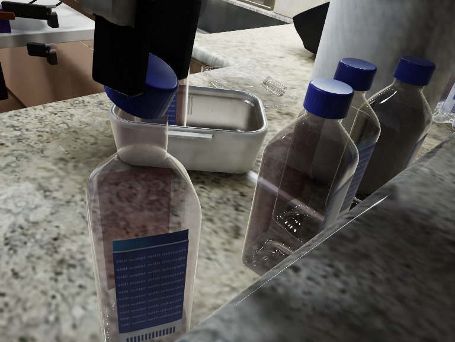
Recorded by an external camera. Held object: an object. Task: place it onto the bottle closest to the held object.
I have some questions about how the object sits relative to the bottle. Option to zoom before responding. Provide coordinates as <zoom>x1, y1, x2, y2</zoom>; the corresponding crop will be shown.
<zoom>80, 40, 190, 150</zoom>
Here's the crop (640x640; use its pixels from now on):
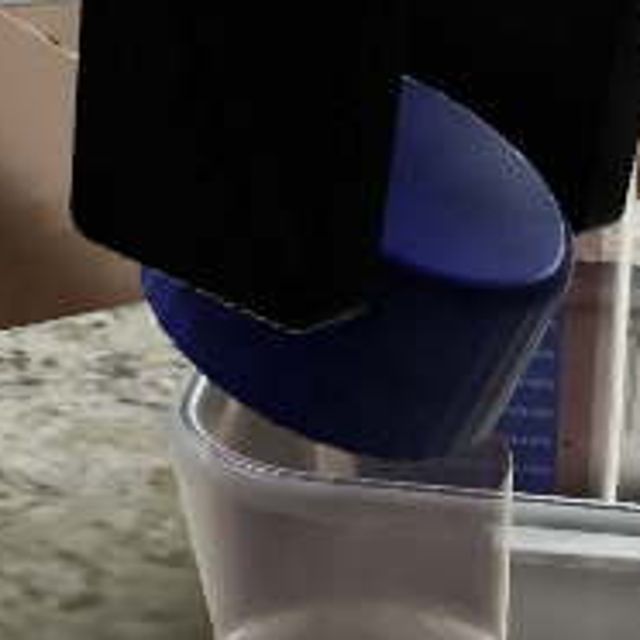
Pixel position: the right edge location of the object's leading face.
(501, 390)
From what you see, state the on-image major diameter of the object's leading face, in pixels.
396
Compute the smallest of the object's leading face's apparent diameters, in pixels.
206
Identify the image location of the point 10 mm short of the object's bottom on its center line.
(375, 233)
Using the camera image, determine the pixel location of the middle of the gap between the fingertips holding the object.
(366, 228)
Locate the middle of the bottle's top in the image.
(359, 451)
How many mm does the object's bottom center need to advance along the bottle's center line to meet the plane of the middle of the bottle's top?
10.6 mm
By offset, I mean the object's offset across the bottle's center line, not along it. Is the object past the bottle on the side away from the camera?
Yes
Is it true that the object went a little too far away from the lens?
Yes
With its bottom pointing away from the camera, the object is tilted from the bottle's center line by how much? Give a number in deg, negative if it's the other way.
11
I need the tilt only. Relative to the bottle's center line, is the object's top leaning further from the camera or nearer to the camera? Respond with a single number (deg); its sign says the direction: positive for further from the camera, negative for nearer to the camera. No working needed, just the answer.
-11
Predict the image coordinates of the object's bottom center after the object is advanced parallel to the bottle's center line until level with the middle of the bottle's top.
(330, 444)
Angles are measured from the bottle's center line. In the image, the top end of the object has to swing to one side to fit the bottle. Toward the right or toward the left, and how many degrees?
Toward the left, 22°
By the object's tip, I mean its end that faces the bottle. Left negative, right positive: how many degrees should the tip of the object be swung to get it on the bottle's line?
22°
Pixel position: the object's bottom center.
(327, 328)
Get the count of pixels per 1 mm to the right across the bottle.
12.1
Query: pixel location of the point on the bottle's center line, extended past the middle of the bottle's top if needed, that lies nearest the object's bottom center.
(358, 334)
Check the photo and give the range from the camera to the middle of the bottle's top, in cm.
18.8 cm
